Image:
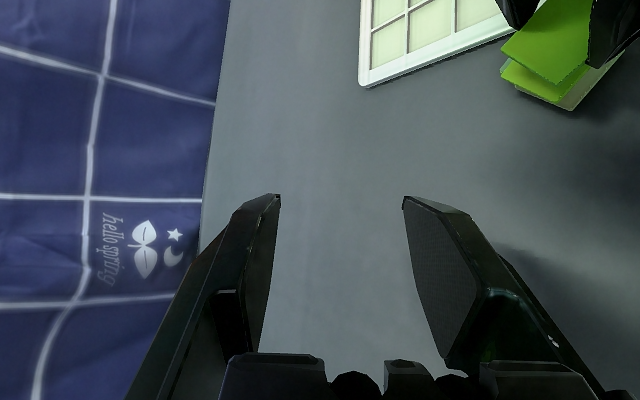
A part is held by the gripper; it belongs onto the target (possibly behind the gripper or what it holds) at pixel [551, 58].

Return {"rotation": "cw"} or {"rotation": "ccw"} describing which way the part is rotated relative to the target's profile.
{"rotation": "cw"}

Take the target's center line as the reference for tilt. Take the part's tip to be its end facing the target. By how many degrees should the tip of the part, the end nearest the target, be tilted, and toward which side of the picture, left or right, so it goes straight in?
6° to the right

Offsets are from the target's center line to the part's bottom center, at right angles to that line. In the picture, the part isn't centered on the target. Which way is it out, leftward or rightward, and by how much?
Rightward, 5 mm
